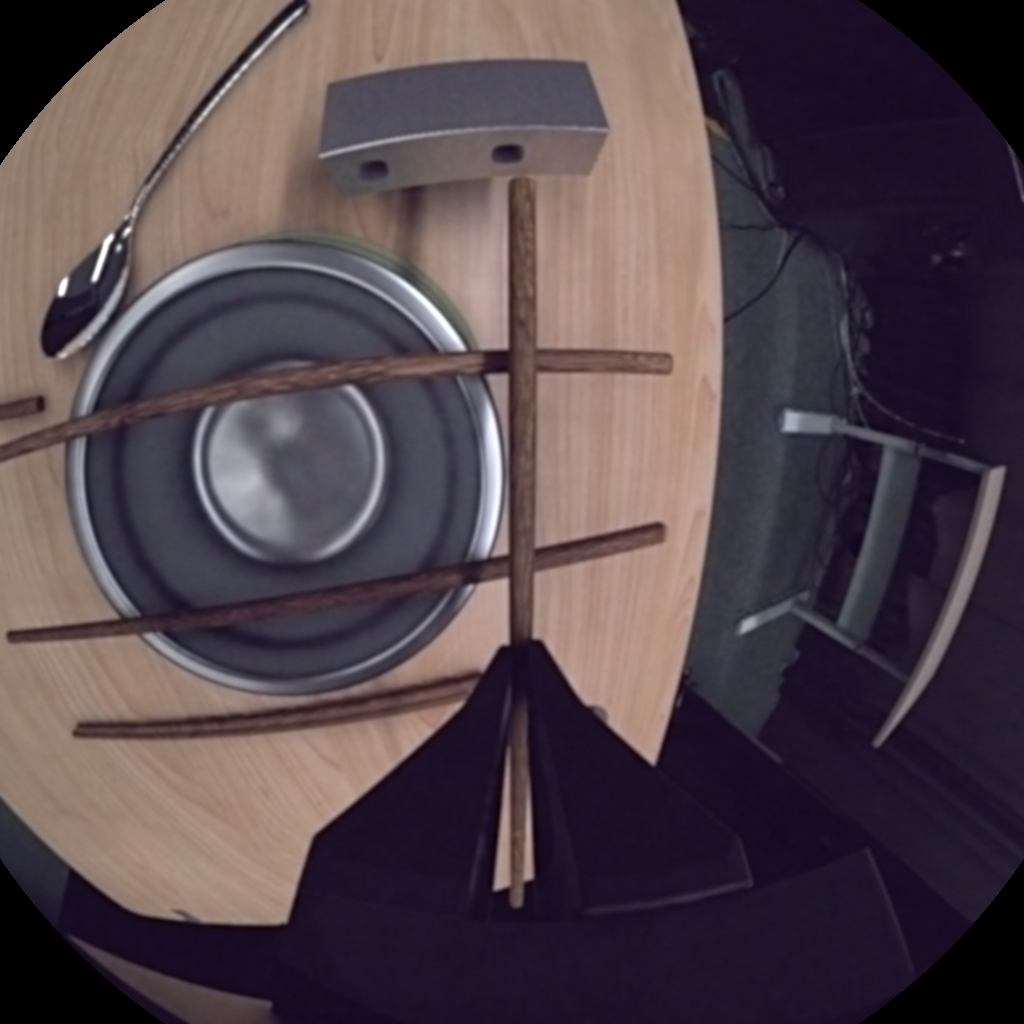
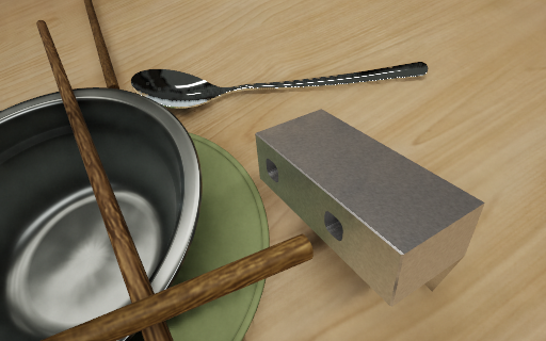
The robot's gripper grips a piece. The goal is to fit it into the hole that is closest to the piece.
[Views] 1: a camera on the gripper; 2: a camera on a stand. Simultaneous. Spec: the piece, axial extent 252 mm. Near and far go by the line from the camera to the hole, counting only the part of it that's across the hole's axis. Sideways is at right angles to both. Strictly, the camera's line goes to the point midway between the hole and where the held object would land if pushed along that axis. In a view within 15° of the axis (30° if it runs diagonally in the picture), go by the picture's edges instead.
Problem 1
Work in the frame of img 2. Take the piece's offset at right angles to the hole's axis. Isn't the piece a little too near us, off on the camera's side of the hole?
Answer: Yes
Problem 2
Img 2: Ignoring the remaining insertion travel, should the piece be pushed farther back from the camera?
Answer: Yes.
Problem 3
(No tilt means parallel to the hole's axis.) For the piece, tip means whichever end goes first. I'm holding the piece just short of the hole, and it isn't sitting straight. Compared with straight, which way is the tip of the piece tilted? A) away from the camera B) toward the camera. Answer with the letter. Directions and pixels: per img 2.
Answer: B
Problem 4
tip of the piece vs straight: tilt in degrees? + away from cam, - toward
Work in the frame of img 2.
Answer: -4°
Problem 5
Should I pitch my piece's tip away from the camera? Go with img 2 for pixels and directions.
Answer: Yes.
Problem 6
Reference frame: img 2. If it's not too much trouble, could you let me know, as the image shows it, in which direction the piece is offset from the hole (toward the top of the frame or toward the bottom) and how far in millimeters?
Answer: Toward the bottom of the frame, 1.7 mm
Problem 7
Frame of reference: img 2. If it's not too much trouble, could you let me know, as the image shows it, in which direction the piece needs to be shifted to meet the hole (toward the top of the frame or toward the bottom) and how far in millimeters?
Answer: Toward the top of the frame, 1.7 mm
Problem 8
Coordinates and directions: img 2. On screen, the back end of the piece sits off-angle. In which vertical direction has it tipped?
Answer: Up
